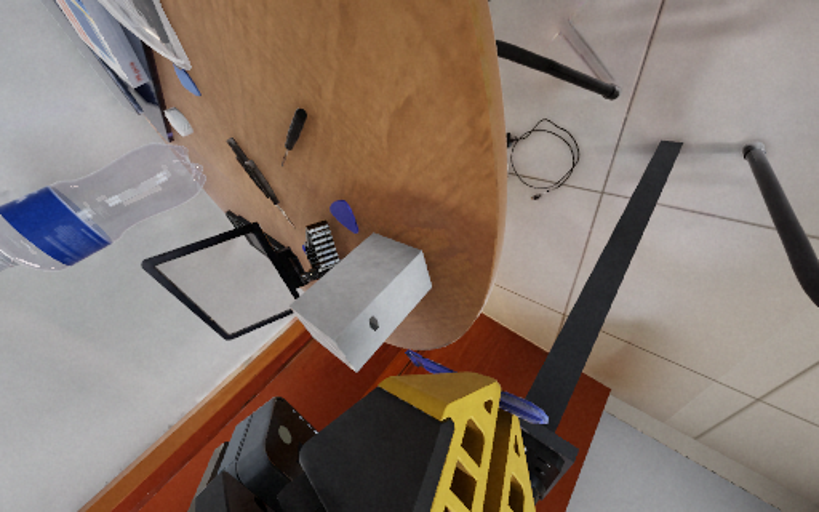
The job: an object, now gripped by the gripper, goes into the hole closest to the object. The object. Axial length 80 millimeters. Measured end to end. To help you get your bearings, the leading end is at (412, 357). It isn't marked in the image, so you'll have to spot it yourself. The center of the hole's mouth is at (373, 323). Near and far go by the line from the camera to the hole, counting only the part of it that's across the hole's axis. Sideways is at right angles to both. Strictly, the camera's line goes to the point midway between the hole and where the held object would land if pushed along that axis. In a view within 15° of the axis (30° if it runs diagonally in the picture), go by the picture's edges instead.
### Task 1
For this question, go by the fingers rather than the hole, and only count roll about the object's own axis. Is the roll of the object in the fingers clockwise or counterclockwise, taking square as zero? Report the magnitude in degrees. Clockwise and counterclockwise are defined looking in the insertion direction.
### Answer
Hard to tell from this view: probably between 13° clockwise and 21° counterclockwise. A closer look or another angle would help.
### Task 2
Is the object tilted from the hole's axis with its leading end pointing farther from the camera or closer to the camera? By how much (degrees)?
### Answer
27° farther
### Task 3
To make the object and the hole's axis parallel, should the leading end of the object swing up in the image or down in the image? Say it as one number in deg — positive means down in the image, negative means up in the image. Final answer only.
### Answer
-5
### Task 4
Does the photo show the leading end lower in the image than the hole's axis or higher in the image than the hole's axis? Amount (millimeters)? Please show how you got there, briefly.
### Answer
Leading end at (412, 357), hole at (373, 323)
Gap along the axis ≈ 33.9 mm
Pushed straight in, it lands at (370, 330)
Its miss has a component of 7.4 px down in the image
Scale that way ≈ 1.7 px/mm
Offset = 7.4 / 1.7 = 4.4 mm
Answer: 4.4 mm lower
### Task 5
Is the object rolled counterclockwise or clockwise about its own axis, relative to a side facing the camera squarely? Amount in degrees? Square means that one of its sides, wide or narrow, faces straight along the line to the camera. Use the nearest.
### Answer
Can't tell exactly from this view: probably between 44° clockwise and 10° clockwise. I'd look again from closer, or from another side.
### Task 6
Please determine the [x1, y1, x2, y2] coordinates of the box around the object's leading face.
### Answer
[404, 348, 419, 367]
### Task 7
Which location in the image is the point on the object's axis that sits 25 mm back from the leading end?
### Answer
(440, 371)
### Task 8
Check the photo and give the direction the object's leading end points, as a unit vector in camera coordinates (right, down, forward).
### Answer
[-0.52, 0.03, 0.85]
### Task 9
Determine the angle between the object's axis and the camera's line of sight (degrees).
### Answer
35
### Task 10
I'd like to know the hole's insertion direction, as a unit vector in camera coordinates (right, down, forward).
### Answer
[-0.75, -0.30, 0.59]
